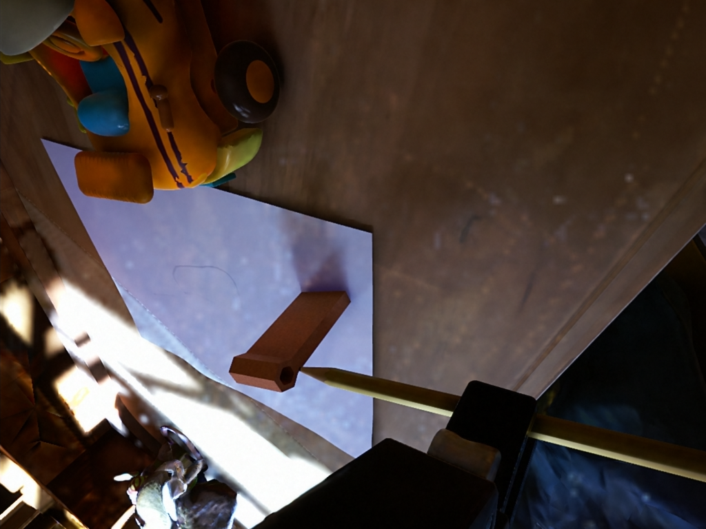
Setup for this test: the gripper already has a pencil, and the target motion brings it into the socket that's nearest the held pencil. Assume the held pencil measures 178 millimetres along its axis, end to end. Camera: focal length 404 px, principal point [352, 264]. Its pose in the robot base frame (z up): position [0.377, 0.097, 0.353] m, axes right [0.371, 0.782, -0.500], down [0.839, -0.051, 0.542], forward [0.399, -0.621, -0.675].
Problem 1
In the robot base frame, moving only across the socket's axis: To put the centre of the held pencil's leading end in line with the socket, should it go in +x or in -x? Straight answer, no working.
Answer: +x
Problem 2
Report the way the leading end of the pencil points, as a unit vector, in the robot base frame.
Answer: [-0.16, -0.99, 0.05]
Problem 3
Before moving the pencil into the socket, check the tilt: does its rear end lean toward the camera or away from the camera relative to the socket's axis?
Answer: away
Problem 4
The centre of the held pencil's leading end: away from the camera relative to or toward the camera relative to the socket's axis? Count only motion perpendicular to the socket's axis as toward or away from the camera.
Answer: toward
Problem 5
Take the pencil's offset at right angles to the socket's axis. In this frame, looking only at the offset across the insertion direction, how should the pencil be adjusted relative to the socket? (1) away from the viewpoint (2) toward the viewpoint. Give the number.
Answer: 1
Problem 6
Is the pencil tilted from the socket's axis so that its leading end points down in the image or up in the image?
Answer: up
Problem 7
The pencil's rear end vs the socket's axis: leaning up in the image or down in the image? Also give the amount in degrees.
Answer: down, 3°
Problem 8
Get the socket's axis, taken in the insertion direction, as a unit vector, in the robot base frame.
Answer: [0.00, -1.00, 0.00]
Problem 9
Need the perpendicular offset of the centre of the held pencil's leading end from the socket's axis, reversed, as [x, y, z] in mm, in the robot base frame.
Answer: [3.3, 0.0, 2.1]
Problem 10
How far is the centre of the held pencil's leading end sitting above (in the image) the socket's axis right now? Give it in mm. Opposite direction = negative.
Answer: +3.7
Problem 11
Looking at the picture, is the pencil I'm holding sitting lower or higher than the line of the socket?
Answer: higher
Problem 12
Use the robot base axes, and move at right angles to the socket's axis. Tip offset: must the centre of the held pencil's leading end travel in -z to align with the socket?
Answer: no
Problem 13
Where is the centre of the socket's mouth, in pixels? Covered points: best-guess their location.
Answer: [286, 375]
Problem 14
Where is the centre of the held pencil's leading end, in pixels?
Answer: [299, 368]
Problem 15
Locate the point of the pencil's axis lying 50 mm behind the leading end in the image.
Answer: [404, 394]
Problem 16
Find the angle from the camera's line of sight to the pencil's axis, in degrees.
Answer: 54°
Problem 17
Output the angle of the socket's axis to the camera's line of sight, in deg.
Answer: 43°
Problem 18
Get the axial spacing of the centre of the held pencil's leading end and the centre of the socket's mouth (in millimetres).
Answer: 8.2 mm
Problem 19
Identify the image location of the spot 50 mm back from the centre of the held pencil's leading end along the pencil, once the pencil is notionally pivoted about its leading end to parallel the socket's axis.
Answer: [396, 383]
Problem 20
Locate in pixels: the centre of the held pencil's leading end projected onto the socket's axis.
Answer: [299, 377]
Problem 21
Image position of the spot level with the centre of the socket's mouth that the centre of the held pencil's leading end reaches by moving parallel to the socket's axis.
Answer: [286, 366]
